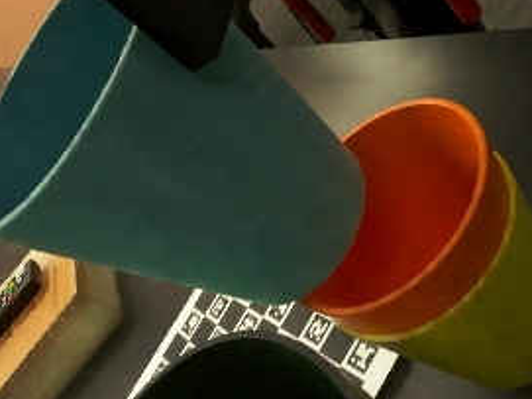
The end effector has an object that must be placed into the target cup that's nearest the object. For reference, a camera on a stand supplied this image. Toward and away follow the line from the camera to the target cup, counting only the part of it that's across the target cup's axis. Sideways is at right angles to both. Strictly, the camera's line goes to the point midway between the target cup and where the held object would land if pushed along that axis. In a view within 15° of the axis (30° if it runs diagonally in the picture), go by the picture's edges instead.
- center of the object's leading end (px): (298, 223)
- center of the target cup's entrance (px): (373, 200)
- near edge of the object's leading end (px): (343, 264)
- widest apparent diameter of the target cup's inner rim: 237 px
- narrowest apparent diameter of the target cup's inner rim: 144 px
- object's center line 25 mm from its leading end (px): (240, 189)
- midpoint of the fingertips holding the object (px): (142, 135)
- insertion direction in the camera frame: [0.59, 0.44, 0.67]
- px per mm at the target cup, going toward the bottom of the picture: 3.2
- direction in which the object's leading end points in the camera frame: [0.60, 0.34, 0.72]
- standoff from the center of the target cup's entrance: 5 mm
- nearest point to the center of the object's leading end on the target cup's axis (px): (363, 191)
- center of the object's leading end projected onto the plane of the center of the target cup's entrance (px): (309, 231)

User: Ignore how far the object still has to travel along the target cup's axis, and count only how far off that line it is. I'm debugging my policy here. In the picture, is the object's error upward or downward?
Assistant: Downward

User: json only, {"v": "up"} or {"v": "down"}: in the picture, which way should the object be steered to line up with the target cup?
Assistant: {"v": "up"}

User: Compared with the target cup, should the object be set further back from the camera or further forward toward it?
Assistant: Further forward

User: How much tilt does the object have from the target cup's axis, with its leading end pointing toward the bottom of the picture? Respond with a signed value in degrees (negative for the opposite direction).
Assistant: -5

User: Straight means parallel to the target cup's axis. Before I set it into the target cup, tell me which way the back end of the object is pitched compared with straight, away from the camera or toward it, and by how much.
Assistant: Toward the camera by 4°

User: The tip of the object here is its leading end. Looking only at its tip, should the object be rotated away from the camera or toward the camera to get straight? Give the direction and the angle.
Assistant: Toward the camera, 4°
